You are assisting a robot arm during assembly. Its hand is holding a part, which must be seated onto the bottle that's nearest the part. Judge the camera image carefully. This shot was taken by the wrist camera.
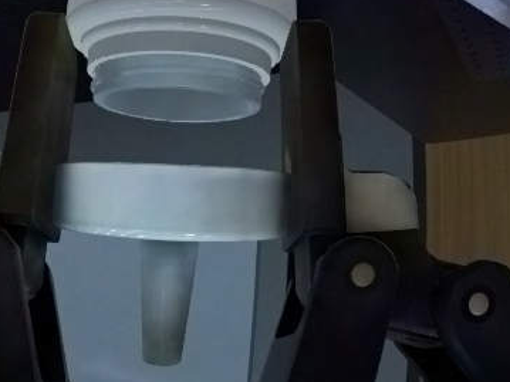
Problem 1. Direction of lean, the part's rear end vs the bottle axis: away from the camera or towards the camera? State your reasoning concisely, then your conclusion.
Leading end at (173, 172)
30 mm back along its center line: (162, 343)
If it were straight, that would be at (160, 344)
The difference has a component of 1.2 px away from the camera
At about 1.07 px/mm, that's 1.2 / 1.07 = 1.1 mm
Its rear end leans asin(1.1 / 30) = 2° that way, so its leading end points towards the camera
Final answer: Away

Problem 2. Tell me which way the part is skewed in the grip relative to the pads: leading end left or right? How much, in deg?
0°

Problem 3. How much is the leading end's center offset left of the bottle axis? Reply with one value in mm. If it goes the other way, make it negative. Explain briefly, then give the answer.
Leading end at (173, 172), bottle at (176, 107)
Gap along the axis ≈ 15.0 mm
Pushed straight on, it lands at (178, 89)
Its miss has a component of 0.5 px right
Scale that way ≈ 5.28 px/mm
Offset = 0.5 / 5.28 = 0.1 mm
Final answer: -0.1

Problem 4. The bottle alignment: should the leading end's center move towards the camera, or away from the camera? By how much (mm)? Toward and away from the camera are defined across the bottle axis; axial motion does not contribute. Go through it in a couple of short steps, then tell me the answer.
Leading end at (173, 172), bottle at (176, 107)
Gap along the axis ≈ 15.0 mm
Pushed straight on, it lands at (178, 89)
Its miss has a component of 17.7 px towards the camera
Scale that way ≈ 1.18 px/mm
Offset = 17.7 / 1.18 = 15.0 mm
Final answer: Away, 15.0 mm

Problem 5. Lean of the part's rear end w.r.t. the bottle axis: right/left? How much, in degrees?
Right, 1°

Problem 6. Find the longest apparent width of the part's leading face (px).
235 px

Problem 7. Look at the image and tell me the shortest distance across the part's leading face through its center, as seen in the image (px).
15 px

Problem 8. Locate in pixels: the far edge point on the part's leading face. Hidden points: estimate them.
(172, 179)
